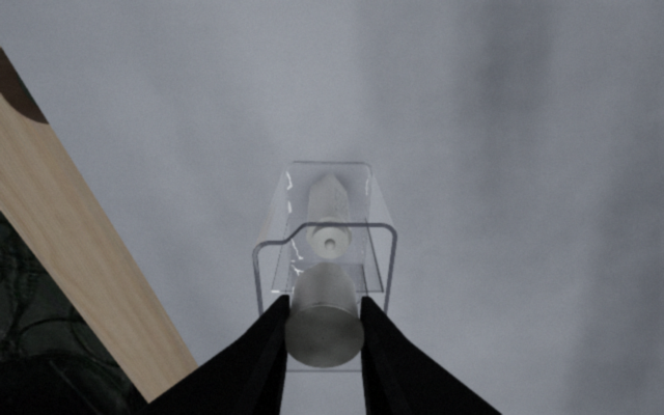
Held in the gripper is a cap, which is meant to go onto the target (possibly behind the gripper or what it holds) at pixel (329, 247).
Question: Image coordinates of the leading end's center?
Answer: (324, 287)

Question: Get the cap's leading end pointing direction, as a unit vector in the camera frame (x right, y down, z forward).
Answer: [-0.01, -0.39, 0.92]

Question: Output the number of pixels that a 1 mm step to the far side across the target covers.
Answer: 1.7

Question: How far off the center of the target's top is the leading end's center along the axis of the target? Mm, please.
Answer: 33.1 mm

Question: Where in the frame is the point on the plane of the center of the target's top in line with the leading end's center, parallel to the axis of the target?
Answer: (325, 242)

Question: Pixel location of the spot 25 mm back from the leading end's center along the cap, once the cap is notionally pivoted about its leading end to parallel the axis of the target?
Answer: (324, 339)

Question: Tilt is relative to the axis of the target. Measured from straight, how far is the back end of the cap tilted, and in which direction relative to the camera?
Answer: 3.8°, toward the camera

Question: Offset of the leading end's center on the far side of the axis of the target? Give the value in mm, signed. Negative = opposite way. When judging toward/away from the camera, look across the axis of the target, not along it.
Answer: -3.3

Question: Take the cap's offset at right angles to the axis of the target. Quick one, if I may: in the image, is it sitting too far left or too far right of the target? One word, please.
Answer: left

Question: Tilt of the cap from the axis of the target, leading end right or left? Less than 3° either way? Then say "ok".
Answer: ok
